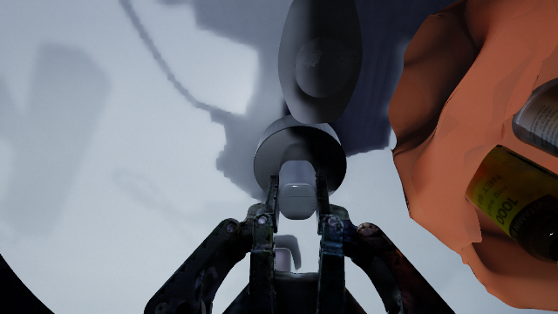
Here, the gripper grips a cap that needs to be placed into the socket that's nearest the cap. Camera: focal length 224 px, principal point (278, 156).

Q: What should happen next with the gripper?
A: Swing the cap's back end 17 deg toward the viewer, pivoting on its leading end. Move the cap 2 mm to the right and 4 mm toward the viewer. Then push it straight in.
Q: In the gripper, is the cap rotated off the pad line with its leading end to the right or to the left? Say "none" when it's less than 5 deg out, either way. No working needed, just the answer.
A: none
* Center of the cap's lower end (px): (297, 180)
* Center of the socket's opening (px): (299, 169)
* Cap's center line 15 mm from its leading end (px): (297, 196)
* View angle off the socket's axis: 32 deg
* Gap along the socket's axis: 10 mm
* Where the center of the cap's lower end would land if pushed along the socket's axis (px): (296, 173)
